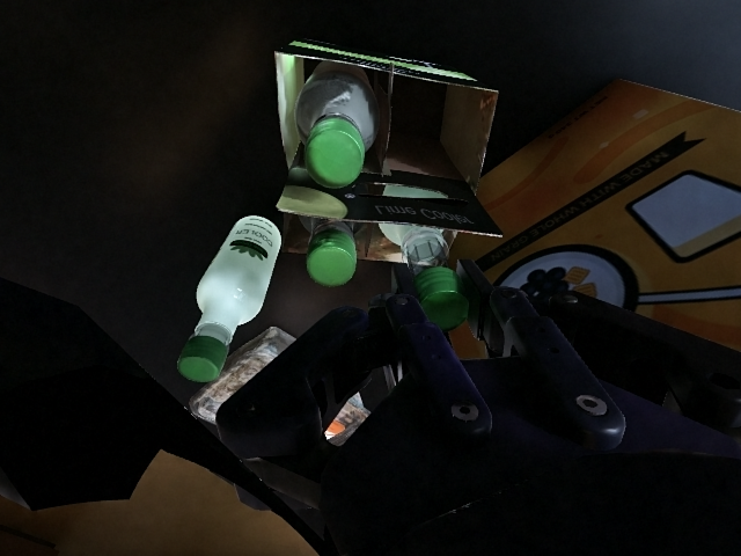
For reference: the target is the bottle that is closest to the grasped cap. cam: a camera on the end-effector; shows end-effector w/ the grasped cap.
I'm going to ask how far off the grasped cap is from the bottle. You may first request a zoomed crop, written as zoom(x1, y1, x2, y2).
zoom(350, 230, 470, 350)
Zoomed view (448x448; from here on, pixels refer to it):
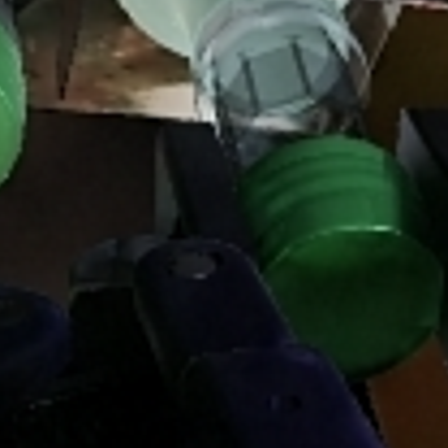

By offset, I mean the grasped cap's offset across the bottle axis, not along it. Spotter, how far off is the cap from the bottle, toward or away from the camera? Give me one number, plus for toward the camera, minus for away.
+3.6 mm

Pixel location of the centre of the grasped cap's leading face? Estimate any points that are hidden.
[315, 216]

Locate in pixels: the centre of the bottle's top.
[300, 154]

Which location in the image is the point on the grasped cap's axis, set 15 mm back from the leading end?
[340, 297]

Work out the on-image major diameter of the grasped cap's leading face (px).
205 px

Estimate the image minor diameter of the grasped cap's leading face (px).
158 px

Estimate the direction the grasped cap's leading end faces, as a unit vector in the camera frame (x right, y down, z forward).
[-0.06, -0.60, 0.80]

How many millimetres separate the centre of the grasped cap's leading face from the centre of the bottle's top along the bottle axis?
18.2 mm

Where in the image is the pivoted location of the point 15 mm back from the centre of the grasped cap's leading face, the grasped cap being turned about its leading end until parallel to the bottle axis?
[337, 296]

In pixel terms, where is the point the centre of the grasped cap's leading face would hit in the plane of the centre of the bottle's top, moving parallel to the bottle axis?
[291, 134]
